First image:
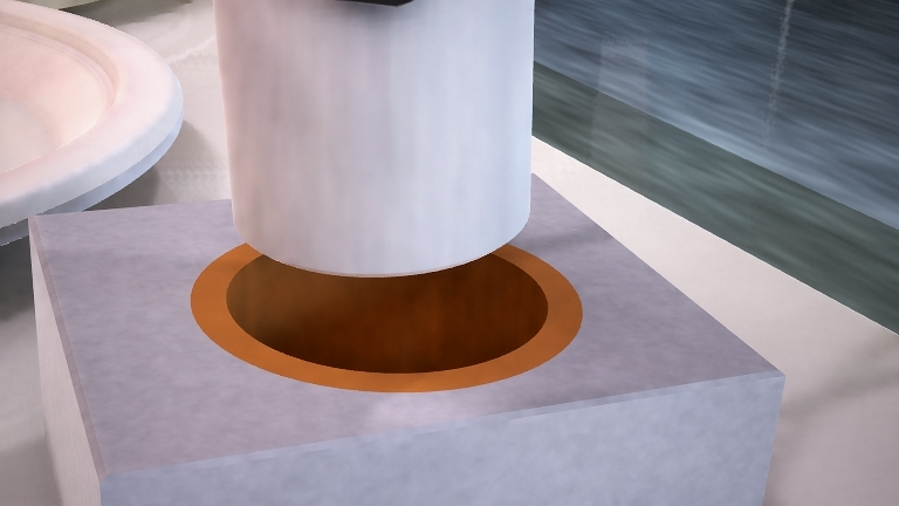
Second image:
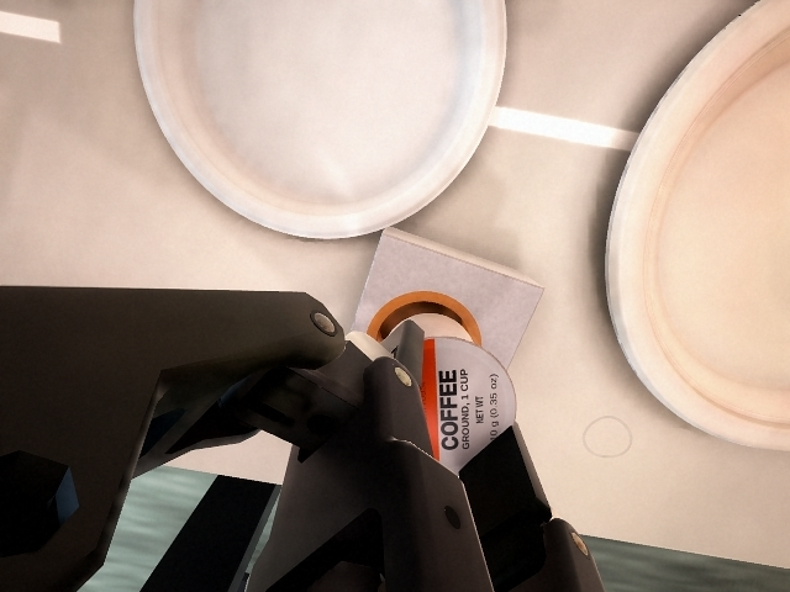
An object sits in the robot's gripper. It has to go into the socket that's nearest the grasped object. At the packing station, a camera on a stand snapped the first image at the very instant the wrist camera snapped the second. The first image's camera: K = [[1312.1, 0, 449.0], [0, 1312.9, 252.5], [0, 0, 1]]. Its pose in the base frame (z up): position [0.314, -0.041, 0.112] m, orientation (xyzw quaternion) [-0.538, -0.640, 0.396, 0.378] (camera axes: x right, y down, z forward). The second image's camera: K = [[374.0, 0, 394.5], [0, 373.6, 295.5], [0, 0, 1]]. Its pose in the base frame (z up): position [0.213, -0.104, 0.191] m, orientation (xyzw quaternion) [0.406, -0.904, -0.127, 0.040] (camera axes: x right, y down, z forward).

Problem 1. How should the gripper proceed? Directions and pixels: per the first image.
Swing the object's tail end 4° right and 2° to the far side, pivoting on its leading end. Then slide it straight in.
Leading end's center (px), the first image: (382, 215)
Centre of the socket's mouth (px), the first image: (388, 295)
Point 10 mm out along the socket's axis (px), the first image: (391, 225)
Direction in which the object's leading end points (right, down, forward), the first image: [0.01, 0.90, 0.44]
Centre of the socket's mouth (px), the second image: (423, 347)
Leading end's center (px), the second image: (428, 357)
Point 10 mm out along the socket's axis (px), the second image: (424, 356)
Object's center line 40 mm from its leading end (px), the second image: (437, 402)
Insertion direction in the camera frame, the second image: [0.03, -0.26, 0.96]
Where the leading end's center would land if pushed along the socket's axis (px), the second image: (426, 347)
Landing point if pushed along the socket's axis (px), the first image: (379, 291)

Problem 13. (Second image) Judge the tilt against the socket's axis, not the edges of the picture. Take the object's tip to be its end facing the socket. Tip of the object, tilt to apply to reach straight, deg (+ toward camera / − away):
4°

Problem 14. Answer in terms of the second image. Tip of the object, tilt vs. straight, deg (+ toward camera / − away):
-4°

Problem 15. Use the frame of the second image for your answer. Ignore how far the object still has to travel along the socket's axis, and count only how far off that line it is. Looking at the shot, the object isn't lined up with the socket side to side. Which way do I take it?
Left

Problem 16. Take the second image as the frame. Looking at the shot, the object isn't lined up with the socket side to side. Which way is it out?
Right
